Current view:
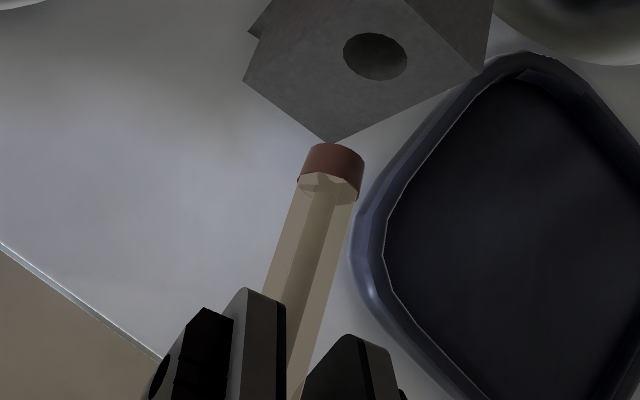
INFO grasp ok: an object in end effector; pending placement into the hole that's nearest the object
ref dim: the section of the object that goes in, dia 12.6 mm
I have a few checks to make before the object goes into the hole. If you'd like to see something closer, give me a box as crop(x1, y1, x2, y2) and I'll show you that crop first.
crop(170, 0, 560, 390)
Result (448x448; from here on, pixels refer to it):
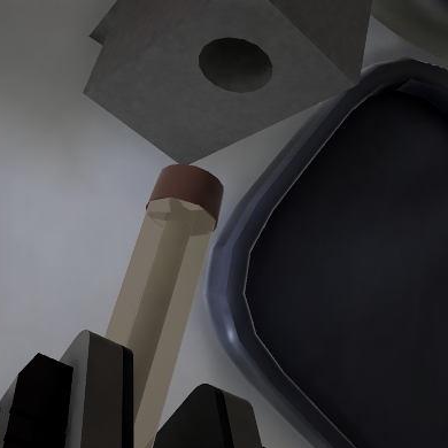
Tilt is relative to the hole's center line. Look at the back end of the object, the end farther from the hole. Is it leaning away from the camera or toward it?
Away
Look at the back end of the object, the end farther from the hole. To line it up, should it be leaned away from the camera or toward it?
Toward it
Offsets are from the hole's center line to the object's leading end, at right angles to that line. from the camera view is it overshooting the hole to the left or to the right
to the left
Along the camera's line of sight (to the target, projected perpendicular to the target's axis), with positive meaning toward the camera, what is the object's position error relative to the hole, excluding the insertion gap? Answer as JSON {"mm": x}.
{"mm": -2.7}
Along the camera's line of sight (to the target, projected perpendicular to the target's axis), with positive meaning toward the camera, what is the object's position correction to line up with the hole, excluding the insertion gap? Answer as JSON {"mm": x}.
{"mm": 2.7}
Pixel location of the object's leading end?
[194, 174]
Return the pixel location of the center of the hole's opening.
[235, 66]
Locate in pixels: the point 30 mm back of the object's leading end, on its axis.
[146, 328]
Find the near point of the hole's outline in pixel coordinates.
[243, 39]
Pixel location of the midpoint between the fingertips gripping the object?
[133, 444]
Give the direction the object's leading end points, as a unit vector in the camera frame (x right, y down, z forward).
[0.26, -0.85, 0.46]
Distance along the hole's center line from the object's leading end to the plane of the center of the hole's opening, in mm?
25.0 mm
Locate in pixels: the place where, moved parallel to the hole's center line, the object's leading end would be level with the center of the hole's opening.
[223, 73]
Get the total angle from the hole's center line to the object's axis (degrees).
2°
